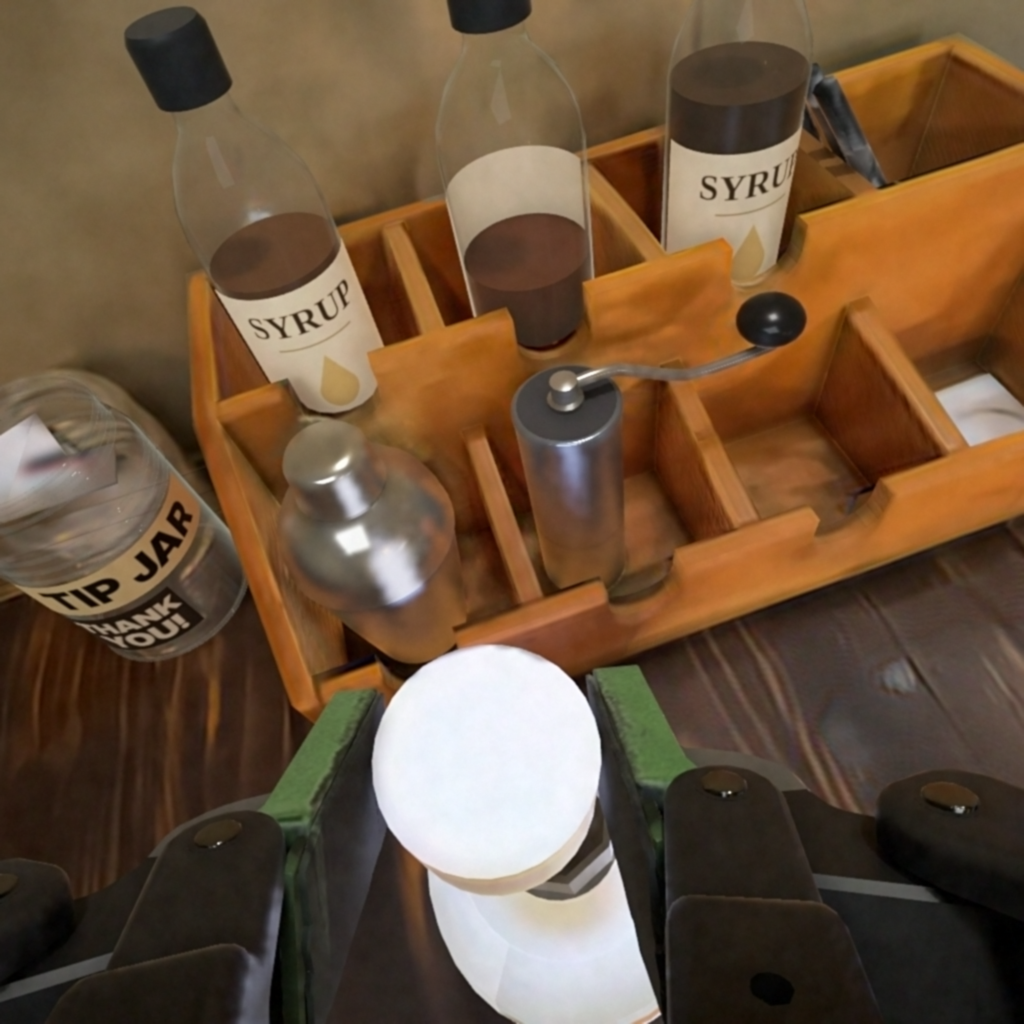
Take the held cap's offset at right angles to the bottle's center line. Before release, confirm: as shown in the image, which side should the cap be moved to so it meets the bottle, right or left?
Right
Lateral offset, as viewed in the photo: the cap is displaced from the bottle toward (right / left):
Left
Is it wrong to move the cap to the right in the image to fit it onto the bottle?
No
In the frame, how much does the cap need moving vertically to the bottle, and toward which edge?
1.6 mm, toward the top edge
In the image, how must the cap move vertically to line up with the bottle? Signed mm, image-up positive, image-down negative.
+1.6 mm
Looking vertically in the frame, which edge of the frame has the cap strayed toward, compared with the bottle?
The bottom edge
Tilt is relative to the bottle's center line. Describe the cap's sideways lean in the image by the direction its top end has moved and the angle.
Right, 5°
